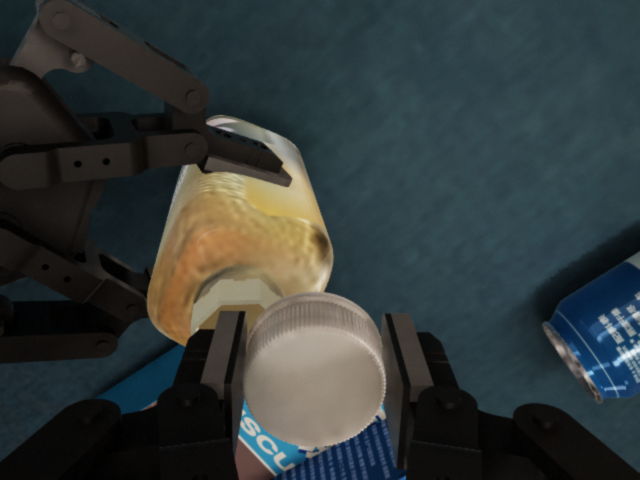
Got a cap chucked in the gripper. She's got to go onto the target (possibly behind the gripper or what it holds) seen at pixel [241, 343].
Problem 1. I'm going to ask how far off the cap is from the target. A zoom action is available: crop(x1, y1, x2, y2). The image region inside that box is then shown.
crop(130, 100, 510, 480)
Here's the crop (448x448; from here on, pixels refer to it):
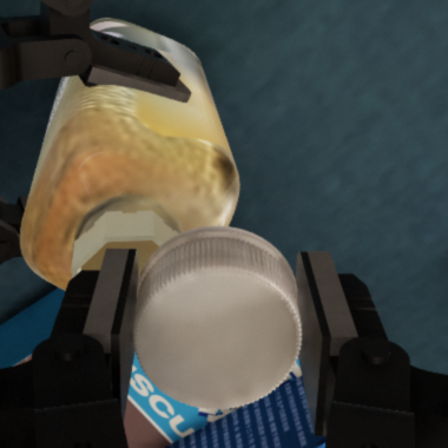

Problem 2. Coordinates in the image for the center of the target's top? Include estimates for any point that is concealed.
x=131, y=287

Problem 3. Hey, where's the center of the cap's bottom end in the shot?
x=216, y=298

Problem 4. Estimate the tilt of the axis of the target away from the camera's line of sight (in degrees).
30 degrees

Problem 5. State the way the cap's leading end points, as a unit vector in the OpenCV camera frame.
[-0.03, -0.36, 0.93]

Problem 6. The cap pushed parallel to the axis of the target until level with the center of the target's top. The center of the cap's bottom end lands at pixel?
x=207, y=256

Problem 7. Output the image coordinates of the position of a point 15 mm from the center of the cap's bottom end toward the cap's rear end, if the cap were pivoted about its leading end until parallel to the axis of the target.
x=224, y=335

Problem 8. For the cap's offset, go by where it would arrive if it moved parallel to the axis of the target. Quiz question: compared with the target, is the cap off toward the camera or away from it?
Toward it

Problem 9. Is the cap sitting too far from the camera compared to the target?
No

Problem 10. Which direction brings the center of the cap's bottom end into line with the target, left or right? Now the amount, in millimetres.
left, 20 mm

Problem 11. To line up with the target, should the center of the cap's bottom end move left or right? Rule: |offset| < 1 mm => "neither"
left

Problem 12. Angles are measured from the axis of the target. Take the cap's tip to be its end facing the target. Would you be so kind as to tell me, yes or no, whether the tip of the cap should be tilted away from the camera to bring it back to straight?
No

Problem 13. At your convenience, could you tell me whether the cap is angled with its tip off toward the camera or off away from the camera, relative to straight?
Away

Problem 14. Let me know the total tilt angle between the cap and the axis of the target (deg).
5 degrees
